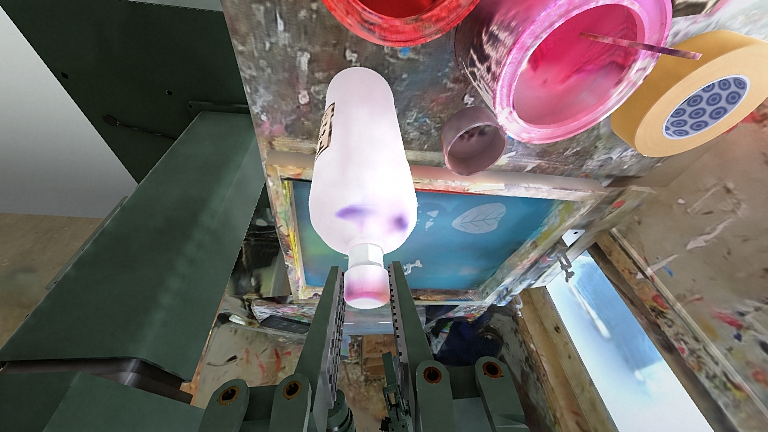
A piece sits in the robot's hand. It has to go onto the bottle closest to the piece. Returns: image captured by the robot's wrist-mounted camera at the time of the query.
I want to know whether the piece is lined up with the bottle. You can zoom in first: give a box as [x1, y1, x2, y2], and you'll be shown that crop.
[320, 230, 420, 330]
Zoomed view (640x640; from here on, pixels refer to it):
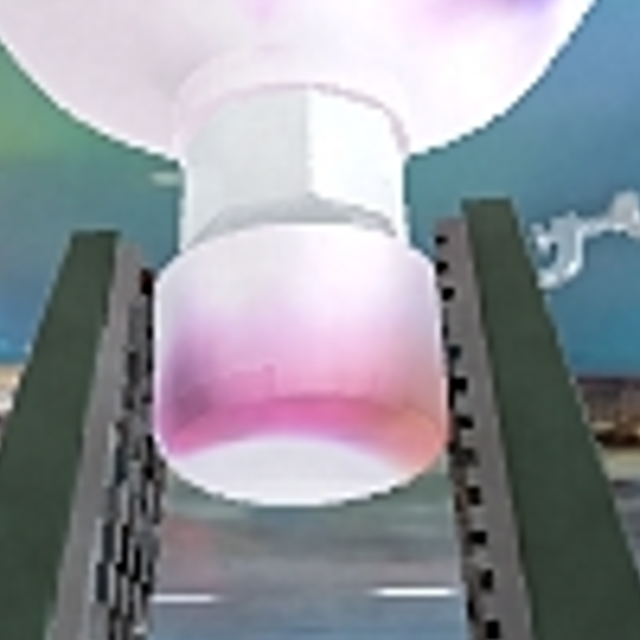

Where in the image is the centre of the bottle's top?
x=295, y=254

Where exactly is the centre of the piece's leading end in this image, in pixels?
x=299, y=295

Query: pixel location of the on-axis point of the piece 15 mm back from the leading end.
x=304, y=443

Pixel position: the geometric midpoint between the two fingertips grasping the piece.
x=301, y=336

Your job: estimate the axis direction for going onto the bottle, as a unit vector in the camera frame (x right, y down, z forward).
[-0.06, -0.75, 0.66]

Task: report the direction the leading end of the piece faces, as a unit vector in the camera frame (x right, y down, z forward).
[-0.08, -0.74, 0.66]

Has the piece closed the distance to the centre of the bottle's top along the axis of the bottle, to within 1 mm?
No

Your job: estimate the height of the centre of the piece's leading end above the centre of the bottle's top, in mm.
5.4 mm

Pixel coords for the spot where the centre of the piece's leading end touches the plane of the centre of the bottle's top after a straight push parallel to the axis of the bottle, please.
x=297, y=245

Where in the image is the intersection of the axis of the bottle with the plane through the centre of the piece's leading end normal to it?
x=296, y=303

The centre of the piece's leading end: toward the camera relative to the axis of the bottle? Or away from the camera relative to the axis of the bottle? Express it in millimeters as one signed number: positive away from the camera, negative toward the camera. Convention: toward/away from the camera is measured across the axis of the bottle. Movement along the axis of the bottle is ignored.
-1.6

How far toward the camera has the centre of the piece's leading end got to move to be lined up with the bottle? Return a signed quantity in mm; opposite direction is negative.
-1.6

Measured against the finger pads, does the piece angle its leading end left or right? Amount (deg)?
0°

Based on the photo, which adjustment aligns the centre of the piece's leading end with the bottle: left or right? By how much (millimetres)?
Left, 0.2 mm

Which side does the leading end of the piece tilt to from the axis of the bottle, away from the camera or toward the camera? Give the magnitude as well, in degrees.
0°

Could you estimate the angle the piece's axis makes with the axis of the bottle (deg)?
1°
